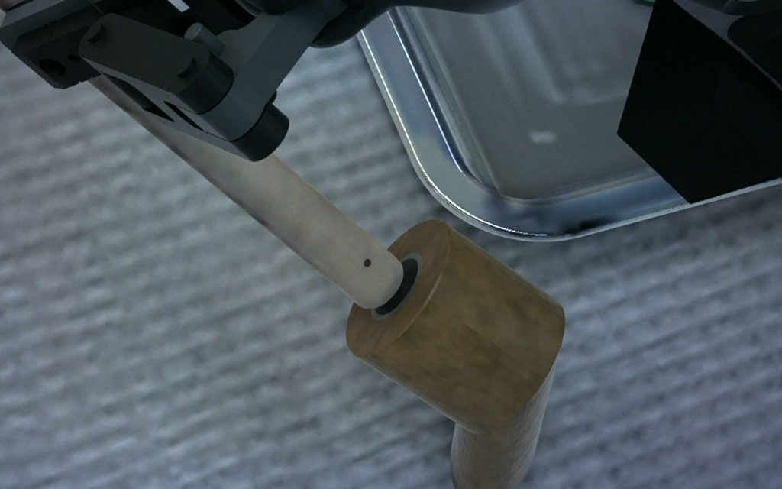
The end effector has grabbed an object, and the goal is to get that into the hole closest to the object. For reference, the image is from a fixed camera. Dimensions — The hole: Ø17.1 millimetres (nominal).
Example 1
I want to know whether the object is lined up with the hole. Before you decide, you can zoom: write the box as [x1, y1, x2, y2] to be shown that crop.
[210, 130, 450, 370]
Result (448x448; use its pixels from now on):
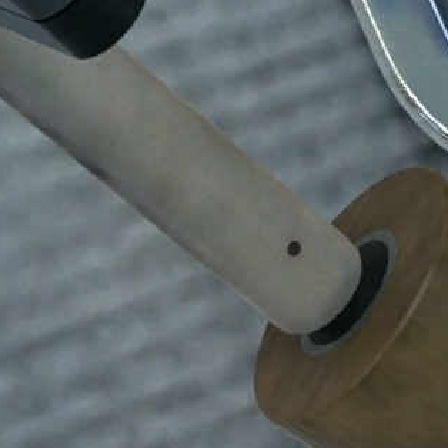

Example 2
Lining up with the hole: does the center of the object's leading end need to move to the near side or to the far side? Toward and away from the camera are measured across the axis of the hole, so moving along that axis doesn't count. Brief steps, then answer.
Leading end at [327, 295], hole at [348, 292]
Gap along the axis ≈ 3.2 mm
Pushed straight in, it lands at [344, 306]
Its miss has a component of 4.8 px to the near side
Scale that way ≈ 2.87 px/mm
Offset = 4.8 / 2.87 = 1.7 mm
Final answer: Far side

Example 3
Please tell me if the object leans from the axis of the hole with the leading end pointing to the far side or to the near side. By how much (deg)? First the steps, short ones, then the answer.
If it were straight, the object would be seen about 67° from end-on
It's seen about 60° from end-on
Its tail end leans 67 - 60 = 7° to the near side, so its leading end points to the far side
Final answer: 7 deg to the far side

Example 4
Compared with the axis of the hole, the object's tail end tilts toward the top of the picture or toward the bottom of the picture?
Up

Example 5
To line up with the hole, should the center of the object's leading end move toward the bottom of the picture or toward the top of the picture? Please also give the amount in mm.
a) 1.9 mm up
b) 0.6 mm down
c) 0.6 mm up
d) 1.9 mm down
a

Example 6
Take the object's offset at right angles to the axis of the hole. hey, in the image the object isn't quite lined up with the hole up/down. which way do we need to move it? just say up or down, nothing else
up

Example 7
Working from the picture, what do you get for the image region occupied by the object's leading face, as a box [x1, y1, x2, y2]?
[287, 250, 367, 340]

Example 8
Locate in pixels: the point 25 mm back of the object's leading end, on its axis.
[204, 192]

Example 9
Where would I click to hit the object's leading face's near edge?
[349, 311]

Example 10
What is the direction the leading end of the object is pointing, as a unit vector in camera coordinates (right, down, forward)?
[0.66, 0.56, 0.49]

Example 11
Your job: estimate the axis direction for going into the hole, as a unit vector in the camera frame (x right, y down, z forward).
[0.76, 0.52, 0.39]

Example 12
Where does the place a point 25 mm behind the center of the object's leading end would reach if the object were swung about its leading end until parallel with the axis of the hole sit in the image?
[186, 200]
